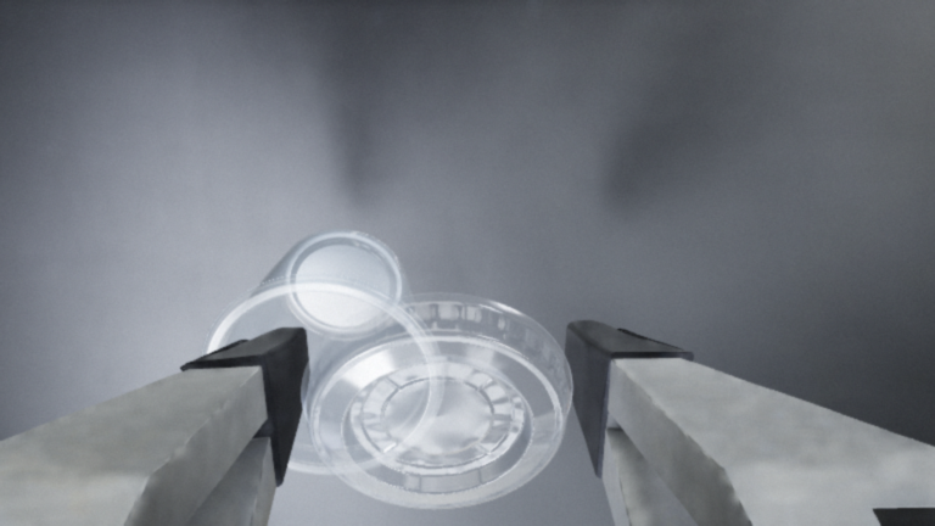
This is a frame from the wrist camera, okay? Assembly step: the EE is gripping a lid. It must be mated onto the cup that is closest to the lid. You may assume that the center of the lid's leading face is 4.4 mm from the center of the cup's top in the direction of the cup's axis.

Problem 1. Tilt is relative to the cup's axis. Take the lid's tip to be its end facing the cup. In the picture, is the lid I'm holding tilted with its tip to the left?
Yes
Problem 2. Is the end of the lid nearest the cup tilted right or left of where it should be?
left
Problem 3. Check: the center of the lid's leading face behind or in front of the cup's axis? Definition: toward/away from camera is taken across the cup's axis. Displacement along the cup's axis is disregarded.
In front
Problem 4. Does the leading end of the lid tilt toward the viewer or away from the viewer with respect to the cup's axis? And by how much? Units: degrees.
Toward, 8 deg
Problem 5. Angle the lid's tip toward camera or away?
away
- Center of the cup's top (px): (322, 384)
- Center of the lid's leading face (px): (437, 397)
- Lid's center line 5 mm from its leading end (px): (437, 419)
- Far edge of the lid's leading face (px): (421, 485)
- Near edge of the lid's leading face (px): (456, 293)
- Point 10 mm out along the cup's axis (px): (315, 419)
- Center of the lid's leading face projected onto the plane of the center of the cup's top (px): (438, 382)
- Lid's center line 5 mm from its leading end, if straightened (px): (437, 415)
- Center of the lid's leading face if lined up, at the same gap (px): (319, 399)
